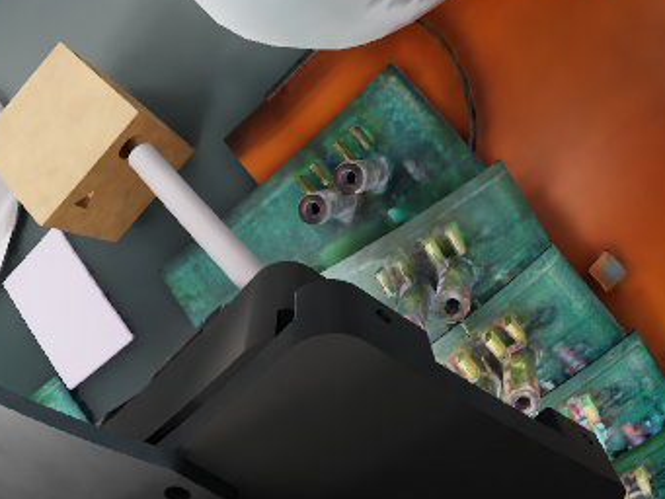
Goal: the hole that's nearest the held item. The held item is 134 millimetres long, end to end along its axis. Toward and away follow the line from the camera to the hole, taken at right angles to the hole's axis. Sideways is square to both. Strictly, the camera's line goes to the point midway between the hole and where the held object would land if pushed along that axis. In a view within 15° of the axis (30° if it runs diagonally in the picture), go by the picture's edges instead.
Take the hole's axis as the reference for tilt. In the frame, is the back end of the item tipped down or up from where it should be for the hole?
down
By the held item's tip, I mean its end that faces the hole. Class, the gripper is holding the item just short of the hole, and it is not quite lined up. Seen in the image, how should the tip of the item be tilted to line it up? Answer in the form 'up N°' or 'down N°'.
down 5°
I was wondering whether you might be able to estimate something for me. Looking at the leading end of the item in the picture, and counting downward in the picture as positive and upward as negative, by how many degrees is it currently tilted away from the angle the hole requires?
-5°
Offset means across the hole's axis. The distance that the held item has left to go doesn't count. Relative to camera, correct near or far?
Far
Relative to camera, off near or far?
Near
